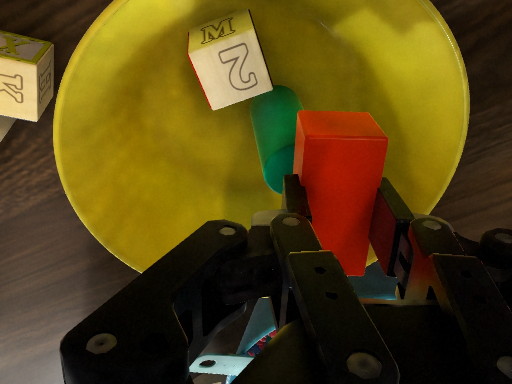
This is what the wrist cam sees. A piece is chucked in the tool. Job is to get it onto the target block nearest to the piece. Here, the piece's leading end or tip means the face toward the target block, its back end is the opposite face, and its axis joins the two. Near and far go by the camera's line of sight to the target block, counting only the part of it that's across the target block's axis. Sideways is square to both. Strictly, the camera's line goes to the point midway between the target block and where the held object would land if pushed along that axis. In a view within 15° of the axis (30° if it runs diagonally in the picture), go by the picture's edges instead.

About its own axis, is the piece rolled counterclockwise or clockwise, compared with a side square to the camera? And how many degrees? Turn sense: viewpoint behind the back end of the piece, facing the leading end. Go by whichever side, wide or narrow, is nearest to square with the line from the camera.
Clockwise, 22°
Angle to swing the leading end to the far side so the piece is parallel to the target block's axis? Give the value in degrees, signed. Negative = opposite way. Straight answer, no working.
-12
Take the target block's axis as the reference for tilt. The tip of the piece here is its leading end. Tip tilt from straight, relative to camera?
12° away from the camera.
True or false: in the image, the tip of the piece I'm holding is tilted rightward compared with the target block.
True
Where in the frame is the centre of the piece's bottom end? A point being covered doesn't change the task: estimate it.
[325, 177]
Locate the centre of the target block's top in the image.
[295, 171]
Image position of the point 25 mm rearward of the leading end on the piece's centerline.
[334, 206]
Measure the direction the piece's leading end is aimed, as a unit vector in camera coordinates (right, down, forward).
[0.00, -0.47, 0.89]
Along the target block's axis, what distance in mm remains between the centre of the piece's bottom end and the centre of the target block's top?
8.2 mm
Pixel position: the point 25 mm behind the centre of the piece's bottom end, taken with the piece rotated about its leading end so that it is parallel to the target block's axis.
[340, 215]
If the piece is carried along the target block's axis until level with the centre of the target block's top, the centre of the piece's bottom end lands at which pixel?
[321, 167]
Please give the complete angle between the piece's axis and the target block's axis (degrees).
12°
